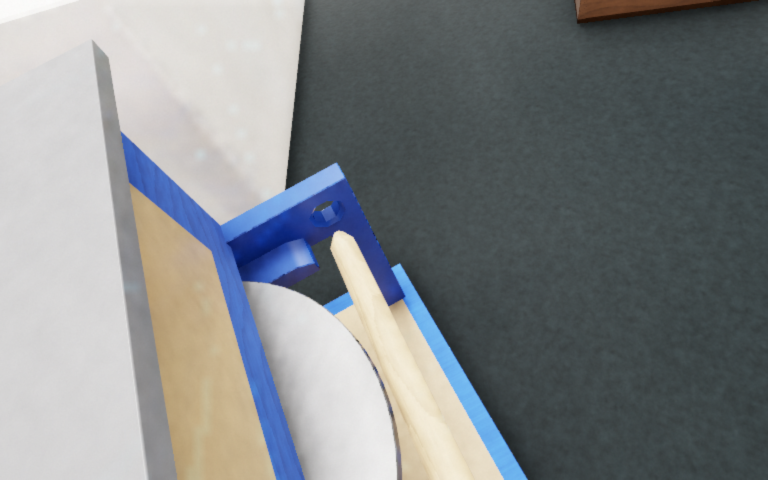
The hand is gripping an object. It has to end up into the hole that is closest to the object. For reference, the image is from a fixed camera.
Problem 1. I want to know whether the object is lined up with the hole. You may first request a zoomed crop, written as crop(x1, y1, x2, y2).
crop(280, 170, 440, 330)
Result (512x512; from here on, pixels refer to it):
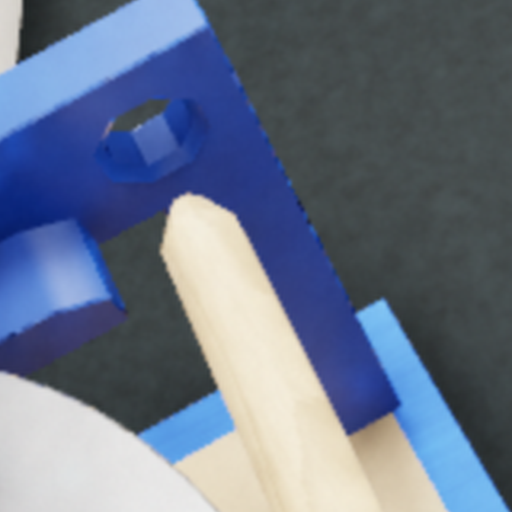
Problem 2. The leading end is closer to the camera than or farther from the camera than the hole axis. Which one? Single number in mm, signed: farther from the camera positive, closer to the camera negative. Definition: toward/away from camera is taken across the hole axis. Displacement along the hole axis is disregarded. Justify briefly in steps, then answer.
Leading end at (186, 206), hole at (152, 140)
Gap along the axis ≈ 8.3 mm
Pushed straight in, it lands at (157, 149)
Its miss has a component of 10.1 px farther from the camera
Scale that way ≈ 6.03 px/mm
Offset = 10.1 / 6.03 = 1.7 mm
Answer: 1.7
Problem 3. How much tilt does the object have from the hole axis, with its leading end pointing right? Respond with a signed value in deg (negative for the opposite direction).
2
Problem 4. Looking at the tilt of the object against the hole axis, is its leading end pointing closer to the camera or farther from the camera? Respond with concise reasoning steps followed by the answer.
If it were straight, the object would be seen about 54° from end-on
It's seen about 42° from end-on
Its rear end leans 54 - 42 = 12° closer to the camera, so its leading end points farther from the camera
Answer: Farther
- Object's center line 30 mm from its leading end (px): (283, 416)
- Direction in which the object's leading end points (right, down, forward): [-0.35, -0.61, 0.71]
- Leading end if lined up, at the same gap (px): (182, 197)
